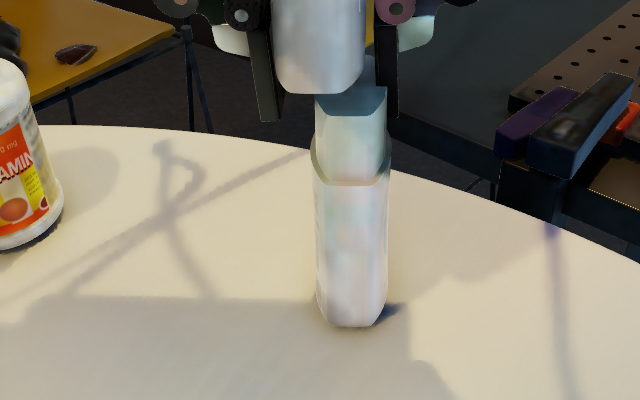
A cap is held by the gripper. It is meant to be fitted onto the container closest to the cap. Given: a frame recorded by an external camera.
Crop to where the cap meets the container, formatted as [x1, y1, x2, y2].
[210, 0, 470, 260]
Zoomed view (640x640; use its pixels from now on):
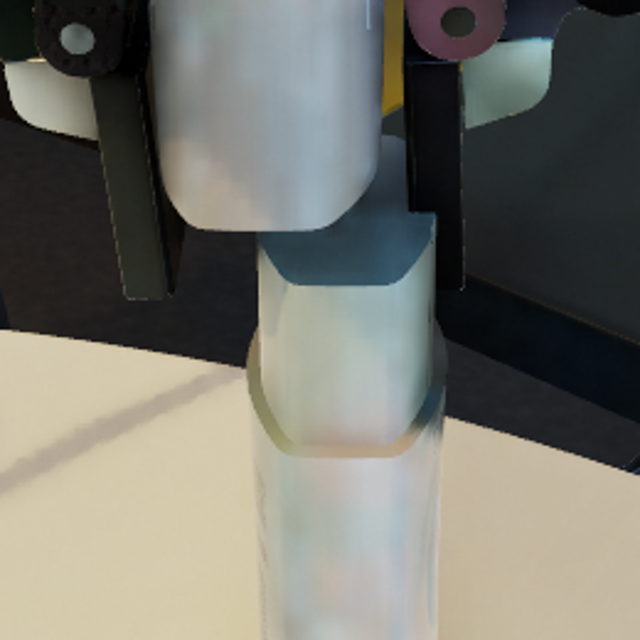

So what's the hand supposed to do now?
Swing the cap's tail end 6° nearer to the camera, pivoting on its leading end. Shift the cap 9.9 mm to the right and 0.6 mm nearer to the camera. Then guide it straight on.

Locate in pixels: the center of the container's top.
[345, 204]

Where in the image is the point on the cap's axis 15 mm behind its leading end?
[268, 47]

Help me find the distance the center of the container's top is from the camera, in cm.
25.2 cm

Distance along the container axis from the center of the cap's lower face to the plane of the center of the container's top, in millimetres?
7.5 mm

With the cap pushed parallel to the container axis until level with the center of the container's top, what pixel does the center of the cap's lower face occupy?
[273, 204]

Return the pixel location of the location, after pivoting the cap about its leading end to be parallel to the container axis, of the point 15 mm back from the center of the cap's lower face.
[267, 52]
